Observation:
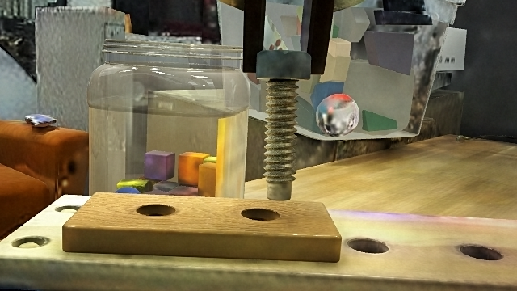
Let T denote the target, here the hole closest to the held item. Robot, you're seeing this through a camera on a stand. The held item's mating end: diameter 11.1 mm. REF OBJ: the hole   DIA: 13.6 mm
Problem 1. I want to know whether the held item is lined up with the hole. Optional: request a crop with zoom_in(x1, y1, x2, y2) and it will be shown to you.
zoom_in(170, 80, 340, 250)
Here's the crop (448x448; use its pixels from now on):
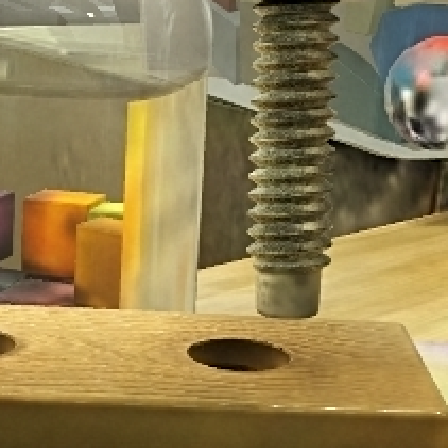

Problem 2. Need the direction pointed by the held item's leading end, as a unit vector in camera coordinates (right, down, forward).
[-0.03, 1.00, 0.09]

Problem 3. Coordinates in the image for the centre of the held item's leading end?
(287, 314)

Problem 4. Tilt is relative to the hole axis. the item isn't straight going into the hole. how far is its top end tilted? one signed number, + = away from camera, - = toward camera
+5°

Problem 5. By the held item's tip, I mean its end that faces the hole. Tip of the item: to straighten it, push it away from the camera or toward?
Away

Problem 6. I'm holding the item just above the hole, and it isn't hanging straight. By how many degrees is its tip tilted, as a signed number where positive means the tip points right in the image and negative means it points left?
2°

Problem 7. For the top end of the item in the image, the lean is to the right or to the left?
left

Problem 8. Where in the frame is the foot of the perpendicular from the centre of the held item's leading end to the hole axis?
(241, 313)

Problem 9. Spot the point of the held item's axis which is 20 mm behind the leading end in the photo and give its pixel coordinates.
(292, 164)

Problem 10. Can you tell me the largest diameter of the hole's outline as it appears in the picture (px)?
101

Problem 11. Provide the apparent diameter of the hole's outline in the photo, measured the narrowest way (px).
31

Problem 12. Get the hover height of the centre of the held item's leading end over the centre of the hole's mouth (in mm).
5.6

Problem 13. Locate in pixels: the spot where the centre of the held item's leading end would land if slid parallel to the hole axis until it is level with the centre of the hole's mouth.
(284, 355)

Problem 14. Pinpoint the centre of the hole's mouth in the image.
(239, 354)

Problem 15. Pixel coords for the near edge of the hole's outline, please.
(237, 370)

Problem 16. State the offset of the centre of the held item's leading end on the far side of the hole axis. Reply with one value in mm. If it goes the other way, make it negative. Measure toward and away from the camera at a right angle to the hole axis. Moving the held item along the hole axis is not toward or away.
0.7

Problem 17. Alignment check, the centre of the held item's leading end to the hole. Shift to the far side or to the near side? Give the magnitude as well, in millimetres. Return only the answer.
0.7 mm to the near side

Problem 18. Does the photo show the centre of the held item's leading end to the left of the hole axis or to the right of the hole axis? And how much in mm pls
6.0 mm right
